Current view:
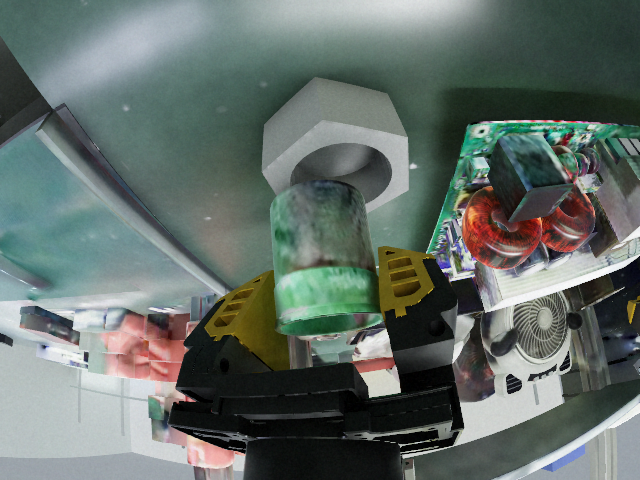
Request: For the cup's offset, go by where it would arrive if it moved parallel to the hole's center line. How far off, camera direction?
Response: 15.1 mm too far from the camera.

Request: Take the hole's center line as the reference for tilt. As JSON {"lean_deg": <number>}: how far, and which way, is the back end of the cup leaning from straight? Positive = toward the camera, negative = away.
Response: {"lean_deg": -2}

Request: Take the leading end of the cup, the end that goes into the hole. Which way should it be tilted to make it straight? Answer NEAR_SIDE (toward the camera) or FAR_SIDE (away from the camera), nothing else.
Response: FAR_SIDE

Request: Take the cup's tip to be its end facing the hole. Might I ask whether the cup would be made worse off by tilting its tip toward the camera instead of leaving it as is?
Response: Yes

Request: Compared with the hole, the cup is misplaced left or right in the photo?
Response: Left

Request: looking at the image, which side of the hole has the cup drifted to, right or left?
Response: left

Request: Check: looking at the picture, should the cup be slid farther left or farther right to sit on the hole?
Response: Farther right
